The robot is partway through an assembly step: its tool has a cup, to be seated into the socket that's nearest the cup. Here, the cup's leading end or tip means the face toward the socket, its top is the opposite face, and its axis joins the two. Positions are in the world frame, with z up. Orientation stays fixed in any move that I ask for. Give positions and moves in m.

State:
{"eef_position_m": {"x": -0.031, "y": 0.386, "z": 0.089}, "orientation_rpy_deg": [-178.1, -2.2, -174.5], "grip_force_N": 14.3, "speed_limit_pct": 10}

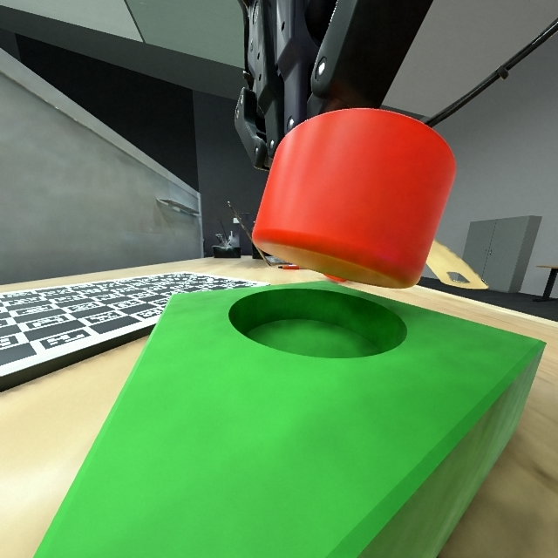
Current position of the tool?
{"x": -0.031, "y": 0.386, "z": 0.089}
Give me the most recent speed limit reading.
10%
